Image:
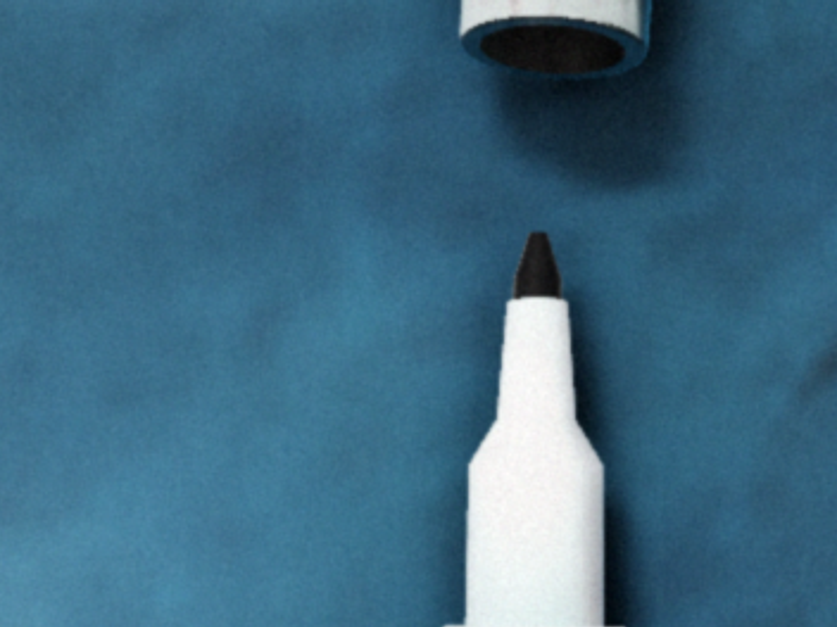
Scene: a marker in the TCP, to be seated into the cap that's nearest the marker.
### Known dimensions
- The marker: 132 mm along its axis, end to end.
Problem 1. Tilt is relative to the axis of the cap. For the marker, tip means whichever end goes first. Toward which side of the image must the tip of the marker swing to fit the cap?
Right
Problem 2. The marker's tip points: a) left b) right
a
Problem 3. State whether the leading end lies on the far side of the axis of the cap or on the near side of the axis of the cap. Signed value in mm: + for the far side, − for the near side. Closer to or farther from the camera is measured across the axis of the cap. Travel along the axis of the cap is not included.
2.0
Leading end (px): (538, 233)
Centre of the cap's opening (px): (552, 50)
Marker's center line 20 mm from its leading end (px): (535, 465)
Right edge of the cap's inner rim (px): (626, 54)
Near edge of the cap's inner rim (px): (554, 24)
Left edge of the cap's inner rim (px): (479, 45)
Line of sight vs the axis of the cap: 72°
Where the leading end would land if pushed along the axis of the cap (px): (550, 57)
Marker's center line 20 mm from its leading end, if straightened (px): (521, 465)
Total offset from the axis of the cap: 2.0 mm
